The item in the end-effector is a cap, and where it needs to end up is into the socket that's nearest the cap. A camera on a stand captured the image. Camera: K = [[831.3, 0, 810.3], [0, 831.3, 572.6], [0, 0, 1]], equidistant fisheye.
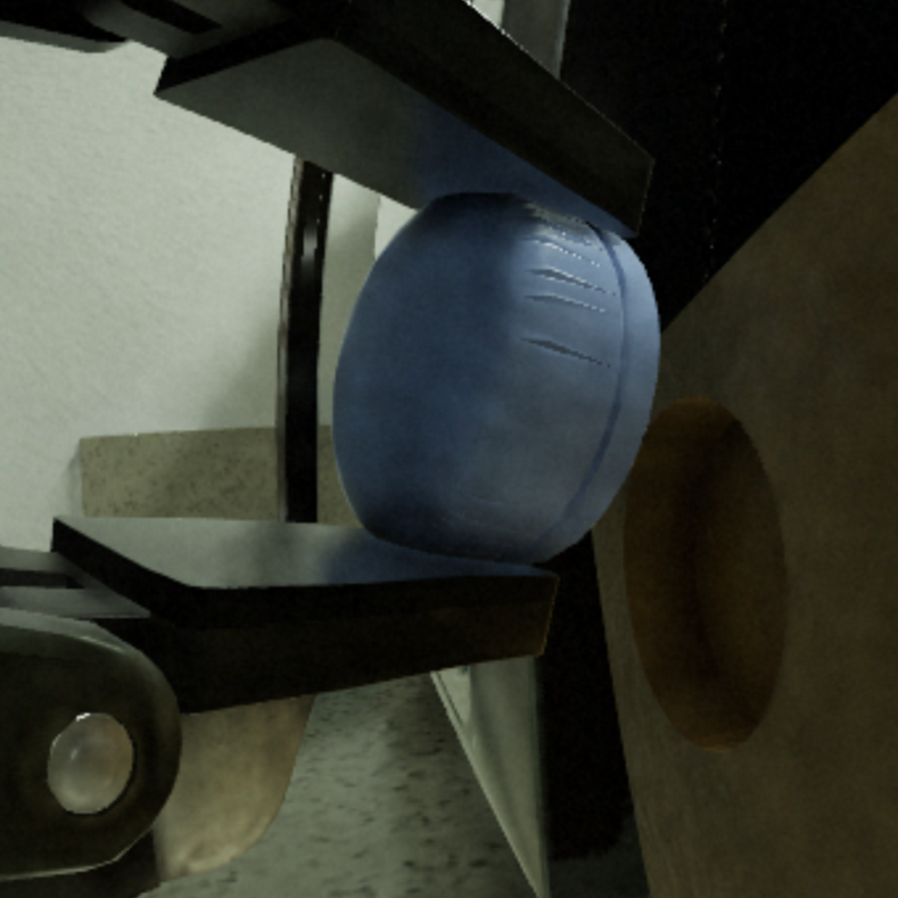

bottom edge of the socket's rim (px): (695, 745)
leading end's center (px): (536, 388)
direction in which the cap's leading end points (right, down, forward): [0.55, 0.05, 0.84]

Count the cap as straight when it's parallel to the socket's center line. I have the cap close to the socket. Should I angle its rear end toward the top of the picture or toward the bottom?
Bottom

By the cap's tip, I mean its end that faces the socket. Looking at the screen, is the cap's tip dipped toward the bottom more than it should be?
Yes
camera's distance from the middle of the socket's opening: 8.1 cm
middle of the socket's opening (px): (689, 573)
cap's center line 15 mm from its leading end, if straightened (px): (373, 388)
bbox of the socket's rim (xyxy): [623, 395, 786, 751]

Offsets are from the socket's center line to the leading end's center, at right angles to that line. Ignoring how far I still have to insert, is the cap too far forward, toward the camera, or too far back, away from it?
It's too far back.

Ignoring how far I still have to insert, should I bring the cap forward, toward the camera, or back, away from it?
I should bring it forward.
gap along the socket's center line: 14.5 mm

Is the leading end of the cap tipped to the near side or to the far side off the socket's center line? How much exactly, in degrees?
far side, 22°

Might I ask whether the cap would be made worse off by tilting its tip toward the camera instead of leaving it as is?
No
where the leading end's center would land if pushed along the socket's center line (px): (678, 392)

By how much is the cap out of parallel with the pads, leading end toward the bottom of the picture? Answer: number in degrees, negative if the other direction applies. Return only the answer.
0
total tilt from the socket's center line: 23°
